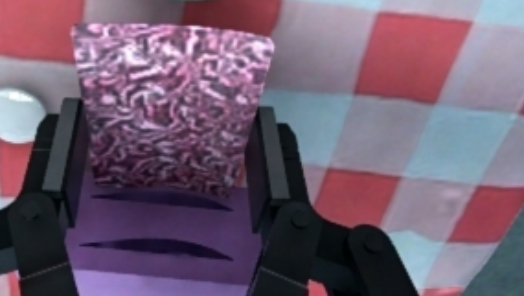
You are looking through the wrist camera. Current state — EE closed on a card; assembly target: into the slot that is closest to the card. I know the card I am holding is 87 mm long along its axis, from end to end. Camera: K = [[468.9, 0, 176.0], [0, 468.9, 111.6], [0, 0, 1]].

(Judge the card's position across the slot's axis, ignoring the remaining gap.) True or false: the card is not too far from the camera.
False
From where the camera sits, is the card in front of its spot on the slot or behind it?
behind
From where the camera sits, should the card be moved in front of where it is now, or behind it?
in front
